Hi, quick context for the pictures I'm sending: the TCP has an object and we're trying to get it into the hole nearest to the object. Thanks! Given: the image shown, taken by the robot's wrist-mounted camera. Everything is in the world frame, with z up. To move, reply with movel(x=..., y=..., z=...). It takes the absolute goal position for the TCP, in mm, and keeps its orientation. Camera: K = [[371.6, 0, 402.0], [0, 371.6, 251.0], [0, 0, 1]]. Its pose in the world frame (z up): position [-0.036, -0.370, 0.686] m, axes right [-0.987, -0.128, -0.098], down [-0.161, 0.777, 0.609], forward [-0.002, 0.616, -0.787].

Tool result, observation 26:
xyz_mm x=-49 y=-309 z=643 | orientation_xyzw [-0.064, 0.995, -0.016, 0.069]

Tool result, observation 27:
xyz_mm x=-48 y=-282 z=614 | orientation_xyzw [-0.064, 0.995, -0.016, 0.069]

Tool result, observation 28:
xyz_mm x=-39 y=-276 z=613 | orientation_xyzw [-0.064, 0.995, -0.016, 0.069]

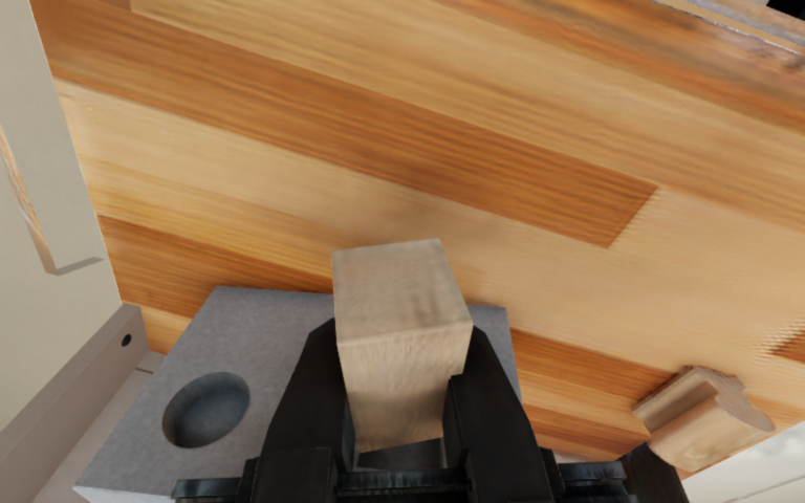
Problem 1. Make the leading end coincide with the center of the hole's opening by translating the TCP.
movel(x=-42, y=-264, z=615)

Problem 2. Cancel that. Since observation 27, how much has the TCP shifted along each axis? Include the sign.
x=9 y=6 z=-1
